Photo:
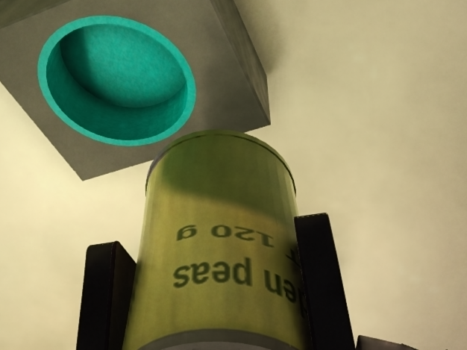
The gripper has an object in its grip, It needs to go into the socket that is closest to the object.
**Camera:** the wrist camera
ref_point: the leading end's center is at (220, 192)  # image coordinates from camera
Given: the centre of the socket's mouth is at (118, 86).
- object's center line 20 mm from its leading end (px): (219, 244)
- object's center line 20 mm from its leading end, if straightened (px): (219, 249)
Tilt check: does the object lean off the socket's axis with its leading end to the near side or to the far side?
far side
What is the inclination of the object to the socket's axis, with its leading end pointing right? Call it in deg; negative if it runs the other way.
+1
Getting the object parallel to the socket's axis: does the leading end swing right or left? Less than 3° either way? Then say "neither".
neither
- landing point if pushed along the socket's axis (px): (221, 124)
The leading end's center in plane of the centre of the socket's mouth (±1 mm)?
no
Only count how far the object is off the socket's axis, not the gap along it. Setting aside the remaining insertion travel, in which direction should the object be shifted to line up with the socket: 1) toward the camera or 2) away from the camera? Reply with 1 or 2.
1
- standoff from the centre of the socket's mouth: 30 mm
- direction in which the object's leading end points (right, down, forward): [0.02, -0.57, 0.82]
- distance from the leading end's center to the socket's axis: 35 mm
